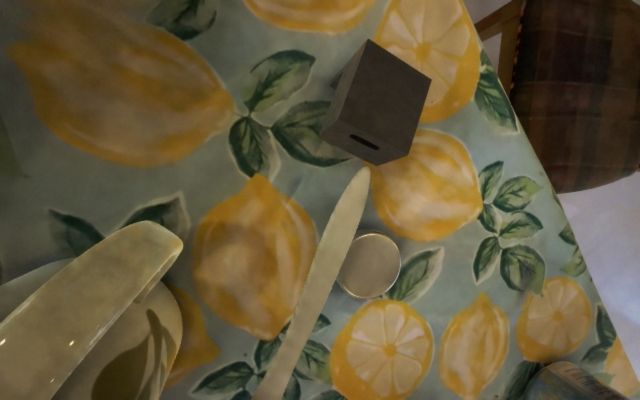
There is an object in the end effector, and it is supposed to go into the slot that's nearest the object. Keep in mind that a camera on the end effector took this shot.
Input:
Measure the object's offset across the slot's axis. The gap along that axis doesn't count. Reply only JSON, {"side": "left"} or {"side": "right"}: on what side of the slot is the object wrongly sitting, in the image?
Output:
{"side": "right"}

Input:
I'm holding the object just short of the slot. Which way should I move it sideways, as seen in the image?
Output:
Left.

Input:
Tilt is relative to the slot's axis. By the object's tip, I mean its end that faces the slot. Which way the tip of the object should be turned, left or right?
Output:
It should be turned to the left.

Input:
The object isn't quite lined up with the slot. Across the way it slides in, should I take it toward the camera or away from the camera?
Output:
toward

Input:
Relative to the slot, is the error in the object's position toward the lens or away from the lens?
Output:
Away from the lens

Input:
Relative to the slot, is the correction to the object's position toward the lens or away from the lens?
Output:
Toward the lens

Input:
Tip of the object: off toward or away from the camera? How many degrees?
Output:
Toward, 10°

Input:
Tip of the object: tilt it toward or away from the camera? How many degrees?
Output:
Away, 10°
